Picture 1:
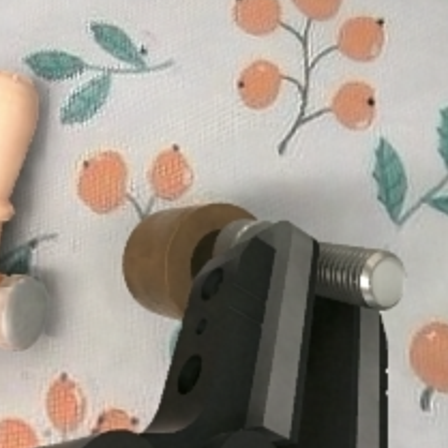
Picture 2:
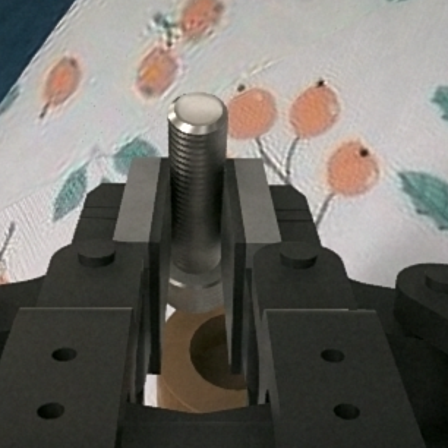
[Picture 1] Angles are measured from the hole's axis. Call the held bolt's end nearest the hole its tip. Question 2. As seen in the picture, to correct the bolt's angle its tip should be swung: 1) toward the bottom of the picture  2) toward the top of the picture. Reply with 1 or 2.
1

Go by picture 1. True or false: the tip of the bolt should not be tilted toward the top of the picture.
True

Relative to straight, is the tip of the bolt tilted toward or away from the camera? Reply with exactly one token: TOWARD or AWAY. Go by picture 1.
AWAY

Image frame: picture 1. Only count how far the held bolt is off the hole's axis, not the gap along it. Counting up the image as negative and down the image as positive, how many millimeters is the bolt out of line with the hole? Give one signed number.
-3.7 mm

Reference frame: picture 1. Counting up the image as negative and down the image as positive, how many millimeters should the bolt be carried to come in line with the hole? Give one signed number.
+3.7 mm

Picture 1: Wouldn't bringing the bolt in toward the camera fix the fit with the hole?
No

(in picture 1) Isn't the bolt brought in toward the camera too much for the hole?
Yes

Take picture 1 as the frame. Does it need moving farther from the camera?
Yes.
